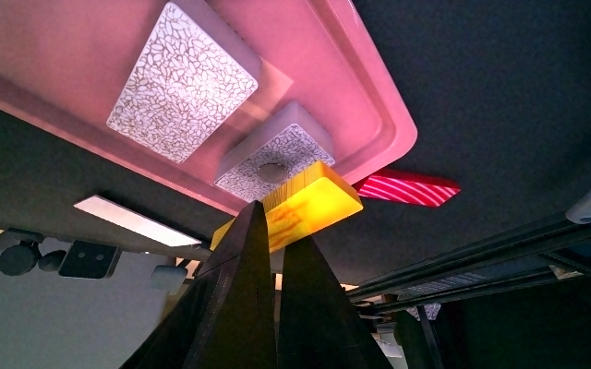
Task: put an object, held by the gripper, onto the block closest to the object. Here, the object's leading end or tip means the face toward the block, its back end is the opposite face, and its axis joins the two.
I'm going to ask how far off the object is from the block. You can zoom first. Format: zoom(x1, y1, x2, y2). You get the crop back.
zoom(110, 10, 370, 270)
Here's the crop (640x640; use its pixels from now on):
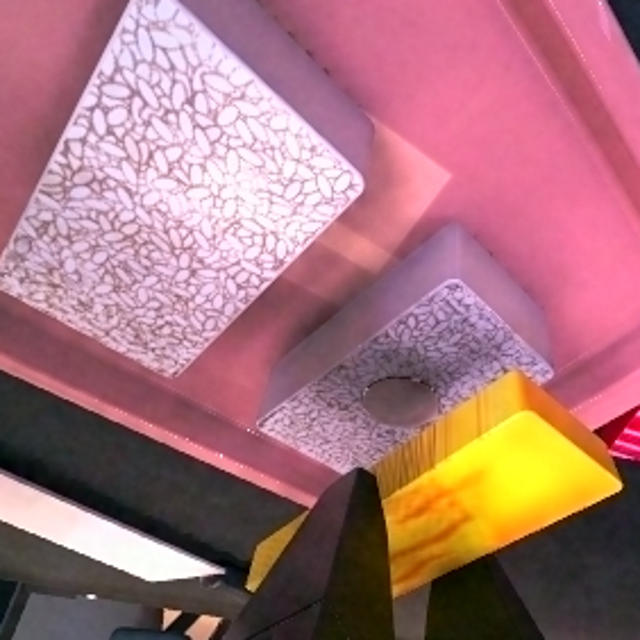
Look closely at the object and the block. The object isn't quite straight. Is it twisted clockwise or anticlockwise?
anticlockwise
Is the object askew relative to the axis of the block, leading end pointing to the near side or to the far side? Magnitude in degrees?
5° to the far side
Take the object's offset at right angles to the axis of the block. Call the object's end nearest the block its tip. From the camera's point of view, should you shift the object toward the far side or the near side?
The far side
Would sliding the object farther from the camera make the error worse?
No
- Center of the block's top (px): (397, 404)
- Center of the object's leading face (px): (411, 500)
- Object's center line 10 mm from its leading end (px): (408, 544)
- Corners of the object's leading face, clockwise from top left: (254, 545), (516, 363), (609, 443), (346, 583)
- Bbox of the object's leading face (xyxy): [254, 363, 609, 583]
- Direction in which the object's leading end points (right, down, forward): [0.00, -0.73, 0.68]
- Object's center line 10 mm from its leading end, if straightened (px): (408, 546)
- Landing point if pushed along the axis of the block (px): (417, 390)
